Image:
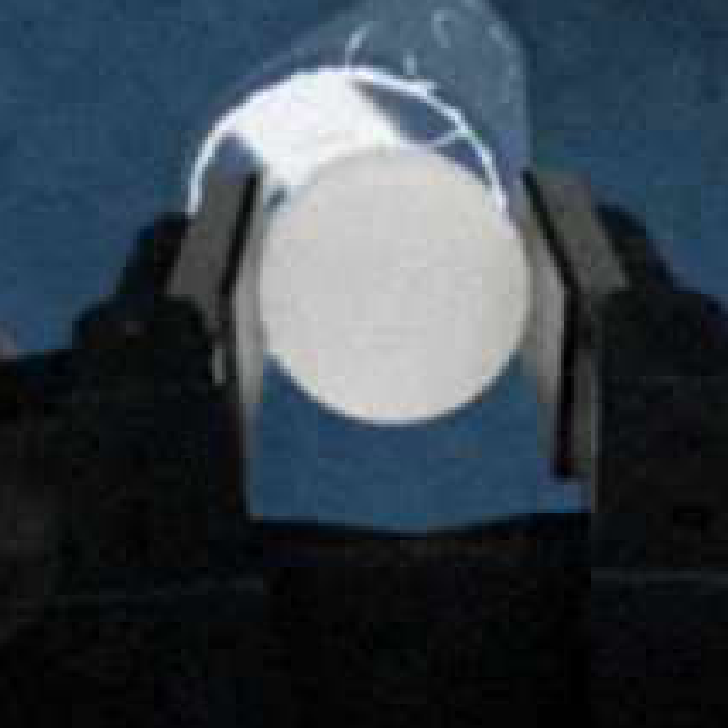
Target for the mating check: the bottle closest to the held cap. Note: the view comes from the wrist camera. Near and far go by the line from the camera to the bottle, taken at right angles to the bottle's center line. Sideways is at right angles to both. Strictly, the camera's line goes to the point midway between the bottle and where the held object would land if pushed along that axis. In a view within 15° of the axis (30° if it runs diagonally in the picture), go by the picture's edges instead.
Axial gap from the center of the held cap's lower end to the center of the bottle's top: 32.0 mm
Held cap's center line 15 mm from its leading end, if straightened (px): [376, 312]
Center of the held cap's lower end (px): [390, 273]
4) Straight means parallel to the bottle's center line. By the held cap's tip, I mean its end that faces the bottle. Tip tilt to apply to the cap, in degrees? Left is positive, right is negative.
-4°
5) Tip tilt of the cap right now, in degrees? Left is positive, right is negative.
+4°
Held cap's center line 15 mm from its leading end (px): [395, 293]
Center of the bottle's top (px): [339, 244]
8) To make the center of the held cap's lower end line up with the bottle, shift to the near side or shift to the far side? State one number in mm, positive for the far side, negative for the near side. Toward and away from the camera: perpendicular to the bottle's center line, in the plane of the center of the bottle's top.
9.4
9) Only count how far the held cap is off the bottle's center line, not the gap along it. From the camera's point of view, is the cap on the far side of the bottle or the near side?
The near side
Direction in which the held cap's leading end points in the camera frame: [-0.02, 0.00, 1.00]
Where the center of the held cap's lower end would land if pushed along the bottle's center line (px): [412, 211]
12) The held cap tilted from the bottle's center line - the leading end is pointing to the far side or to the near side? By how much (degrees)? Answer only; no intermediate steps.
Far side, 11°
